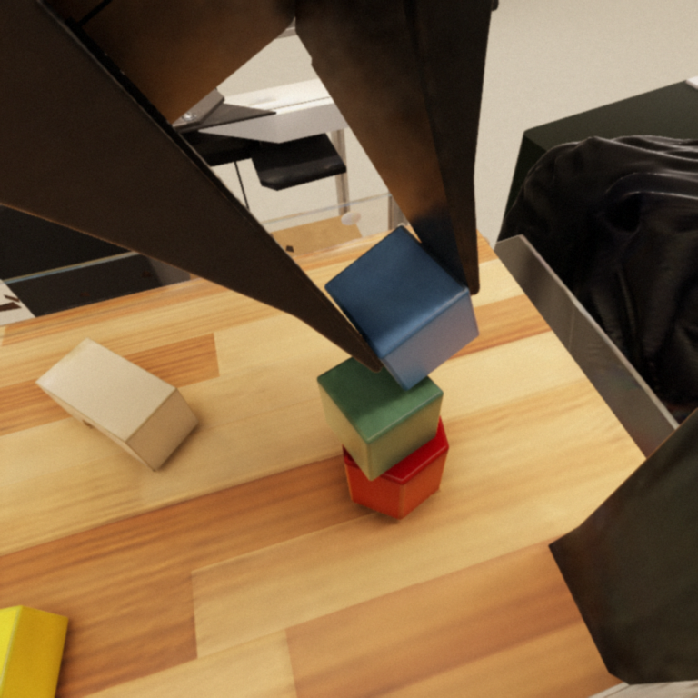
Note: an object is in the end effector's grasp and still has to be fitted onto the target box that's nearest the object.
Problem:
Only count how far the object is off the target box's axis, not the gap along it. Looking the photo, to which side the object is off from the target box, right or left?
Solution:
Right
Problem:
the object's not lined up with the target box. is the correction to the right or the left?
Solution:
to the left
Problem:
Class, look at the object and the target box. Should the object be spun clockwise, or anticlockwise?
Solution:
anticlockwise
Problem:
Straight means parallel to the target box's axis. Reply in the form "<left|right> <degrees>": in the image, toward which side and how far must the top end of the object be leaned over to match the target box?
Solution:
right 15
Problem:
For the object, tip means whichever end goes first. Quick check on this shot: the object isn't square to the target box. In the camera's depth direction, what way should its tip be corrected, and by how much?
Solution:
Toward the camera, 14°
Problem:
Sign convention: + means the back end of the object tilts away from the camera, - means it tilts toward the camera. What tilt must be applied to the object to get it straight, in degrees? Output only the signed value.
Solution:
+14
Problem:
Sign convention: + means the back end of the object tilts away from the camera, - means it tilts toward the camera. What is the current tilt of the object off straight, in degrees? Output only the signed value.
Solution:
-14
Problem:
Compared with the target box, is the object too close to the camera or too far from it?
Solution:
Too far
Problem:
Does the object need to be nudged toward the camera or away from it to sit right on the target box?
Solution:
Toward it
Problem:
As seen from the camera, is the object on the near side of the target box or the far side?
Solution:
far
